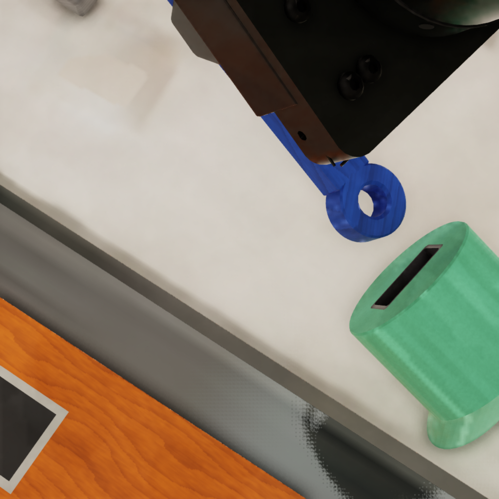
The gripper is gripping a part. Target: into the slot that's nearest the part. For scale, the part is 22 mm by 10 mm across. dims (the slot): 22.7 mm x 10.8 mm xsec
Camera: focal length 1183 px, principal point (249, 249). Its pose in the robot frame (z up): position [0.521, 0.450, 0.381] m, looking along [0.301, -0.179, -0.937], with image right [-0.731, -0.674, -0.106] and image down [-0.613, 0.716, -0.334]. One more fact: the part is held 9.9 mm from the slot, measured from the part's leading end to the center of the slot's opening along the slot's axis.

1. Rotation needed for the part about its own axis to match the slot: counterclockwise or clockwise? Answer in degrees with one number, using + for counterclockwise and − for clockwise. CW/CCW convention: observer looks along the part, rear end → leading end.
-12
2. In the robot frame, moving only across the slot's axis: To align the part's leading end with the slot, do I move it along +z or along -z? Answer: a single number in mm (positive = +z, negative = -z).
9.6
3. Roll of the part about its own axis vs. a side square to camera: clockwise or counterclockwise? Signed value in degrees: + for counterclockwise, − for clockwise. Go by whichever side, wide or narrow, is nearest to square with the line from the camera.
29
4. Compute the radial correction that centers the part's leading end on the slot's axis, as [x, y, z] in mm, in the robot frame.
[-5.1, 8.5, 9.6]
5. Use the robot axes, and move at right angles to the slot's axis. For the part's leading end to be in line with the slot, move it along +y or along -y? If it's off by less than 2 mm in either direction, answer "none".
+y
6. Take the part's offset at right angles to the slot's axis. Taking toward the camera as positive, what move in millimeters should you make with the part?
12.7 mm
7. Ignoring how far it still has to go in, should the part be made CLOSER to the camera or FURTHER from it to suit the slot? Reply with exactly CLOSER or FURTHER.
CLOSER
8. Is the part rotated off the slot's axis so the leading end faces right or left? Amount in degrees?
5° left
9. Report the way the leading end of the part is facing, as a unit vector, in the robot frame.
[-0.88, 0.10, -0.47]
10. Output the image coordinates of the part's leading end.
(388, 231)
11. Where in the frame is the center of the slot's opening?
(406, 276)
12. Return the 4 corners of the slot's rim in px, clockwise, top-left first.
(424, 248), (439, 247), (387, 306), (373, 304)
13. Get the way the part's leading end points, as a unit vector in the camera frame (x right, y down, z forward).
[0.63, 0.76, 0.16]
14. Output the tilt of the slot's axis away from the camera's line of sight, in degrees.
74
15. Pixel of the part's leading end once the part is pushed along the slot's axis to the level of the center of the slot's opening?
(411, 255)
